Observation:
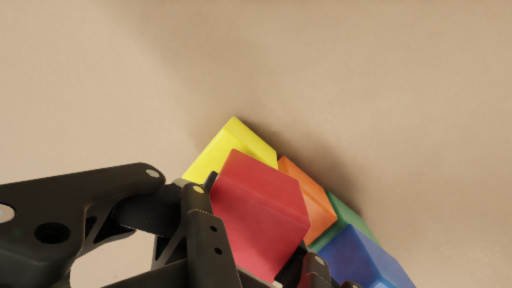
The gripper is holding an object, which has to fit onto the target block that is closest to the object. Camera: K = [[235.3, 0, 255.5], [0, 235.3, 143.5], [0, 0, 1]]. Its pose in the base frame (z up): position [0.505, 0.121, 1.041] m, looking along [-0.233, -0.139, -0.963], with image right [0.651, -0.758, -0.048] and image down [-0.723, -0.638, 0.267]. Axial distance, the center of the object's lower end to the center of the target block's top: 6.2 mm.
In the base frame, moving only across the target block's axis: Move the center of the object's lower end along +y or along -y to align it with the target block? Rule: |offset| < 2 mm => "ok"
+y

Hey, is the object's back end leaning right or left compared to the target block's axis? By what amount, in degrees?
0°

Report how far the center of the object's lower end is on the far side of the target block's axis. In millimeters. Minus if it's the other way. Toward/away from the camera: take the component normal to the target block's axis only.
5.9

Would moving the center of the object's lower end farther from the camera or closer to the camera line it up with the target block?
Closer

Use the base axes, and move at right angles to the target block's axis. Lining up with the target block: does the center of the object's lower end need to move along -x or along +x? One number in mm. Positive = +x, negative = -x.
-1.9

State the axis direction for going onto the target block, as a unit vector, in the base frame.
[0.00, 0.00, -1.00]

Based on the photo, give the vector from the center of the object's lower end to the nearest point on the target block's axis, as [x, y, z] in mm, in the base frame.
[-1.9, 17.7, 0.0]

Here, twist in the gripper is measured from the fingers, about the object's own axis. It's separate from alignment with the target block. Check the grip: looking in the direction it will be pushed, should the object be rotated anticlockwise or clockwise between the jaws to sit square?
It should be rotated clockwise between the jaws.

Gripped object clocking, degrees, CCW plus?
+6°

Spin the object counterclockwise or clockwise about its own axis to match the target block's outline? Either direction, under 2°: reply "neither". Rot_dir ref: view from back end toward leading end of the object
Clockwise

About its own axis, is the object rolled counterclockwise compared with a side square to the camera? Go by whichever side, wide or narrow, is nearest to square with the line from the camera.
No

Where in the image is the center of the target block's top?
[229, 175]

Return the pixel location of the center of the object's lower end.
[249, 193]

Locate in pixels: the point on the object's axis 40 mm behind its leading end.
[244, 230]

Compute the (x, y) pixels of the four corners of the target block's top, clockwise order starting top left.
[223, 126], [279, 173], [234, 219], [180, 178]

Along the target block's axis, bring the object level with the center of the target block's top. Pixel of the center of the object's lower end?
[250, 189]

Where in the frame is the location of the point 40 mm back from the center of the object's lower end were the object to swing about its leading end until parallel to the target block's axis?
[243, 229]
